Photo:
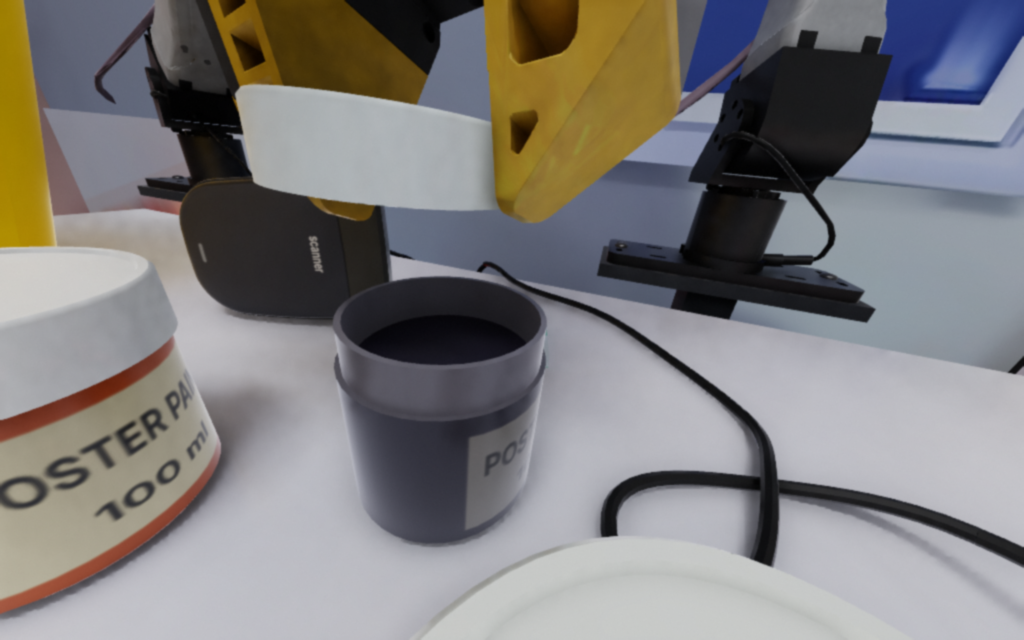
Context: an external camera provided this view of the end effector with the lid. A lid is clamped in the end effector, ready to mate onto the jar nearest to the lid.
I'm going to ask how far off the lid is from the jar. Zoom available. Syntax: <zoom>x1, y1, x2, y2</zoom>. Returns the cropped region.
<zoom>240, 0, 750, 510</zoom>
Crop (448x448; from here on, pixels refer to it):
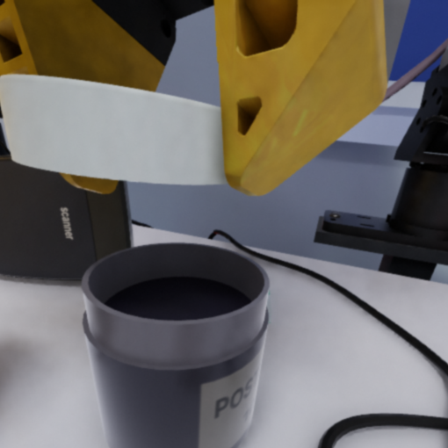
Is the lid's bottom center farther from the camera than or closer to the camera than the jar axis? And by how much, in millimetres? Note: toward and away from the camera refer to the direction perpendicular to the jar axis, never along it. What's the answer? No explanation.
farther, 14.0 mm
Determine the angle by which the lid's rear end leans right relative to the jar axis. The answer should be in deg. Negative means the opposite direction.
1
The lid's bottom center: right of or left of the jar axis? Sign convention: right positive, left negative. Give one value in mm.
-9.9
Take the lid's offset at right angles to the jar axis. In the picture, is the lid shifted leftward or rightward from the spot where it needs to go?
It's shifted leftward.
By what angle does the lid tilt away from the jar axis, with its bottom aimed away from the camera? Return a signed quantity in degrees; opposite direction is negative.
-1
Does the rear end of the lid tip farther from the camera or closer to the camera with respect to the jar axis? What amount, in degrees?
farther, 1°
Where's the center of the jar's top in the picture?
(181, 272)
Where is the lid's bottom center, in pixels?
(140, 169)
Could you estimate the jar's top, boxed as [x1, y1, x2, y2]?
[81, 242, 268, 323]
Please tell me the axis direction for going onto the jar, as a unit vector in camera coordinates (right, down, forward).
[-0.09, 0.89, 0.45]
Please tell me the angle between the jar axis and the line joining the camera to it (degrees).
65°
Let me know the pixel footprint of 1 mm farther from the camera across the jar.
1.6
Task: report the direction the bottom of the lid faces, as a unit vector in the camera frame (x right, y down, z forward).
[-0.11, 0.90, 0.42]
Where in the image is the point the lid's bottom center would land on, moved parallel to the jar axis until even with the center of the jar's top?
(145, 253)
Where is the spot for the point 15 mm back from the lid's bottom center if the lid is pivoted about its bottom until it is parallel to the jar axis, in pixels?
(136, 104)
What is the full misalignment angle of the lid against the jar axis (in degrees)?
2°
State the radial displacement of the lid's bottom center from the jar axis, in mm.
17.1 mm
